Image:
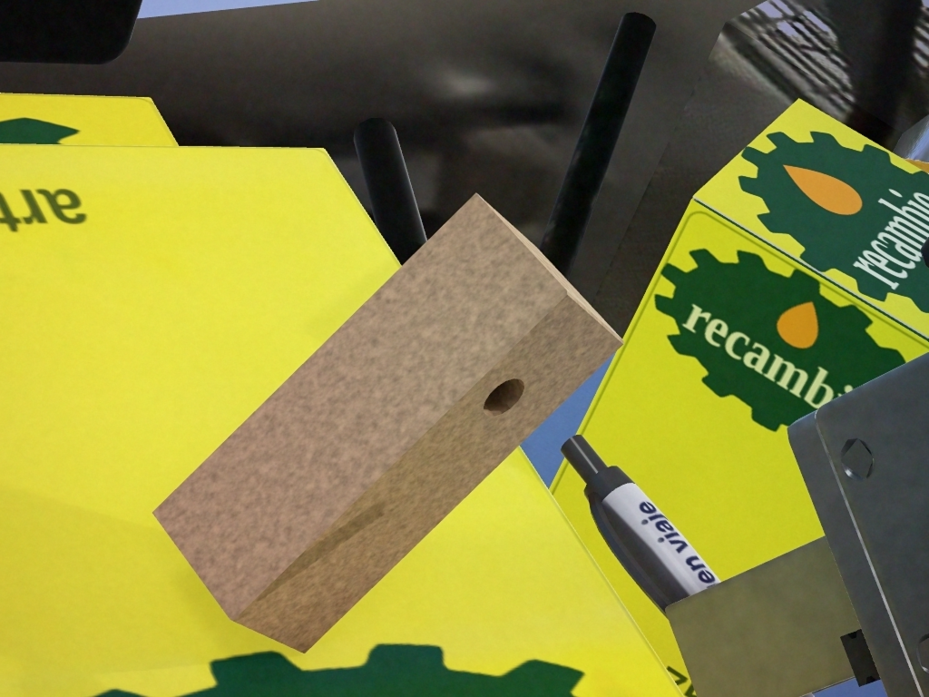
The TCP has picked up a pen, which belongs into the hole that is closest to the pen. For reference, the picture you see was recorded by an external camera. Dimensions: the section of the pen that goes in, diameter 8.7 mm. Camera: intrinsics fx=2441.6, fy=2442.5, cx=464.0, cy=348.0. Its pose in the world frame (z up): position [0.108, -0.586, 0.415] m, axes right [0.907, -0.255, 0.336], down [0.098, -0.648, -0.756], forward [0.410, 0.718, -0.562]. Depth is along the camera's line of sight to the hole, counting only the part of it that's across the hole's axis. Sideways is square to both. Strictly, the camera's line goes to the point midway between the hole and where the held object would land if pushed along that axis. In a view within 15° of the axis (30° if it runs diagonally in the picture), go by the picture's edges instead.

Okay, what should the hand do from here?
Tilt the pen's tail end 2° right and 2° toward the camera, pivoting on its leading end. Move the pen 3.8 mm left and 9.3 mm toward the camera. Then slide it straight in.
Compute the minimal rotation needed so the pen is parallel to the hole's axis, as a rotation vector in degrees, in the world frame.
[-3, -1, 0]
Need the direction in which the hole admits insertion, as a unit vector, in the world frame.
[-0.35, 0.93, 0.00]
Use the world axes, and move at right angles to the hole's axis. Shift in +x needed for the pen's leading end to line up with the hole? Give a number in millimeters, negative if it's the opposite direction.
-8.9
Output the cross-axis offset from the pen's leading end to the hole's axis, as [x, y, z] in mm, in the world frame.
[-8.9, -3.4, 3.2]
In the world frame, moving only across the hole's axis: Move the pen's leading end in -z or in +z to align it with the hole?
+z
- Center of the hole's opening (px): (503, 397)
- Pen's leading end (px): (571, 444)
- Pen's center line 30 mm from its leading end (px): (664, 558)
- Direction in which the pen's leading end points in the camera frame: [-0.55, -0.68, 0.49]
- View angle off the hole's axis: 60°
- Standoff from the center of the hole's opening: 12.1 mm
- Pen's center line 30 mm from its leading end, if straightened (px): (667, 552)
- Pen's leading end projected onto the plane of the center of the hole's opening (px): (535, 402)
